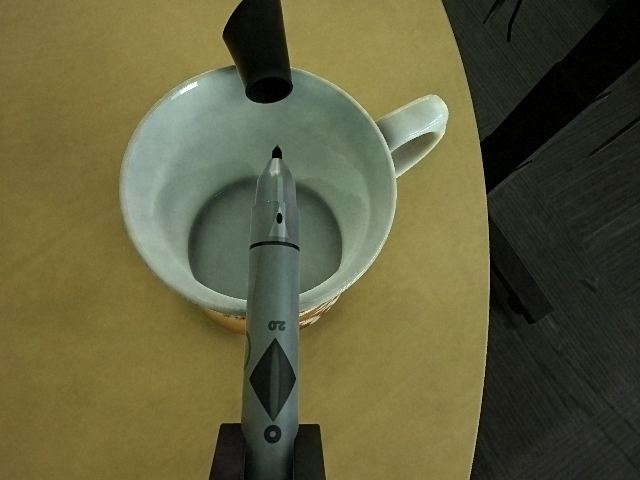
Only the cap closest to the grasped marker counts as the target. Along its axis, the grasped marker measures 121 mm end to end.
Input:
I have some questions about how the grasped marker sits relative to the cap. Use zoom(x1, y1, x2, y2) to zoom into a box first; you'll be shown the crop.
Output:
zoom(170, 40, 350, 220)
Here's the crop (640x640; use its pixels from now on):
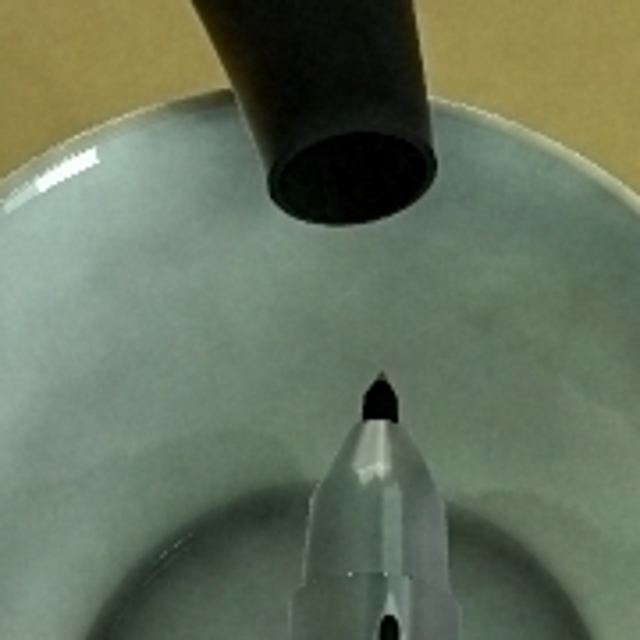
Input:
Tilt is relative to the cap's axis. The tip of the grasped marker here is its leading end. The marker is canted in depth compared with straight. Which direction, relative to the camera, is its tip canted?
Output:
Away from the camera
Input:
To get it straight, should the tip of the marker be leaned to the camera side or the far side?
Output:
Lean it 4° to the camera side.
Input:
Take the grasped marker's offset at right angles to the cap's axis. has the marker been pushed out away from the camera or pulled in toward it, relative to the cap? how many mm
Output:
pushed out away from the camera, 2.7 mm
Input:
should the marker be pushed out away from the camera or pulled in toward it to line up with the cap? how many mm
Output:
pulled in toward the camera, 2.7 mm
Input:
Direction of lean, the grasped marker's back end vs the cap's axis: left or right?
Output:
Left
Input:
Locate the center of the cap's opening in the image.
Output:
[353, 178]
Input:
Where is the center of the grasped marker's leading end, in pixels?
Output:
[381, 370]
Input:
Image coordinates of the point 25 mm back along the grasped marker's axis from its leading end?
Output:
[375, 618]
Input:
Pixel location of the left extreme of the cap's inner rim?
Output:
[279, 189]
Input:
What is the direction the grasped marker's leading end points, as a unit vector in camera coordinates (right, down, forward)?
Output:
[-0.01, -0.94, 0.33]
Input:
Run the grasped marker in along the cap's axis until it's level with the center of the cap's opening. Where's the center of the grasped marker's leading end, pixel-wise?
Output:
[352, 195]
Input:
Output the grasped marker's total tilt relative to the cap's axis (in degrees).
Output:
10°
